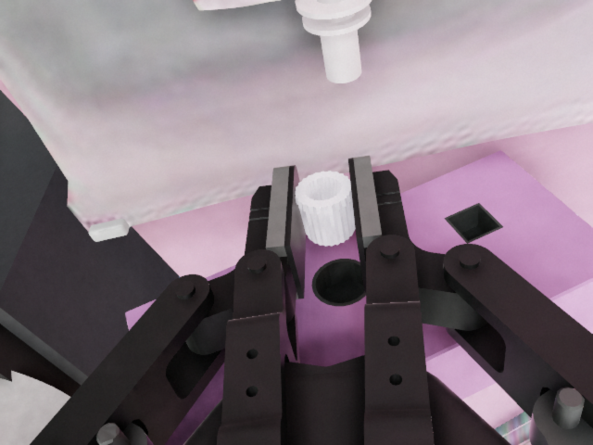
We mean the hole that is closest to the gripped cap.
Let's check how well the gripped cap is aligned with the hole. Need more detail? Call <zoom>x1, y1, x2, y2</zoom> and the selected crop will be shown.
<zoom>250, 140, 450, 340</zoom>
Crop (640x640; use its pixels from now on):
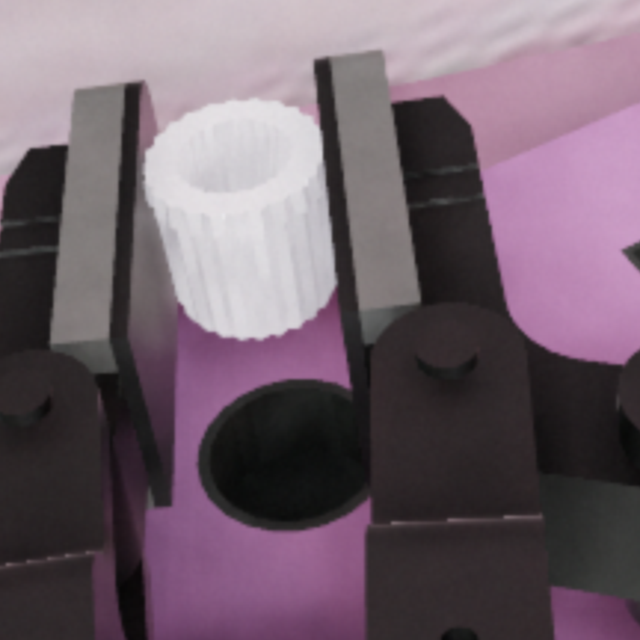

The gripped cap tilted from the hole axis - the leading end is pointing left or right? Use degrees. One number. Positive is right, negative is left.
-1

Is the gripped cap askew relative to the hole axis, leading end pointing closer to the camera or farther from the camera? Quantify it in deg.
4° closer

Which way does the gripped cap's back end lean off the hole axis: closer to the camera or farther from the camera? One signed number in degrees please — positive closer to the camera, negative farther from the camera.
-4

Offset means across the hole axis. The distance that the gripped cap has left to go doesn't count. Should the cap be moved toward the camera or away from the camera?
toward the camera

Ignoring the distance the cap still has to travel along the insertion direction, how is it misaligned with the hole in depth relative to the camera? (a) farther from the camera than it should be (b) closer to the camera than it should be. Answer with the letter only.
a
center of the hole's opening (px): (293, 452)
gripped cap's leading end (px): (259, 291)
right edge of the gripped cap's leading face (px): (338, 276)
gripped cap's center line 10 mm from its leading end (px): (244, 214)
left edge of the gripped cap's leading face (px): (181, 307)
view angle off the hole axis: 40°
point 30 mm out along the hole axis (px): (248, 243)
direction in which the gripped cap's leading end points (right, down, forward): [0.18, 0.74, 0.65]
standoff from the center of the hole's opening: 15.5 mm
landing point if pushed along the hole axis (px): (281, 394)
